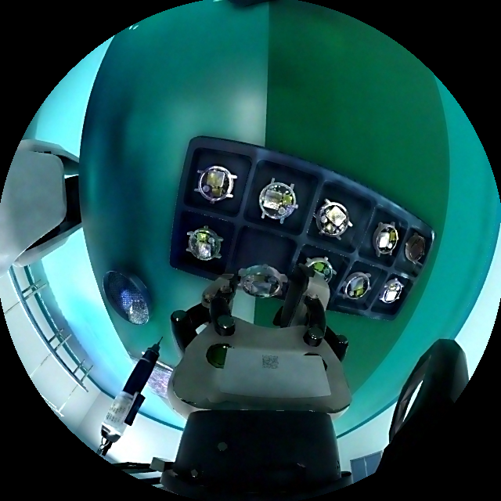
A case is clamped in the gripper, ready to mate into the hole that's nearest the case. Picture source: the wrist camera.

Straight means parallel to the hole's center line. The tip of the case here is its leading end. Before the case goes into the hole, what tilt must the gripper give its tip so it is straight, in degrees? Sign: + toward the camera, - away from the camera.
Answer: -20.6°
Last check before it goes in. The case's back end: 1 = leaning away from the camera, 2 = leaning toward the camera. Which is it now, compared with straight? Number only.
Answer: 1
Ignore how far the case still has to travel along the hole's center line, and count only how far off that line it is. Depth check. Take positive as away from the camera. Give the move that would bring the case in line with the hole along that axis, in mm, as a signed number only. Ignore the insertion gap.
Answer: -4.0
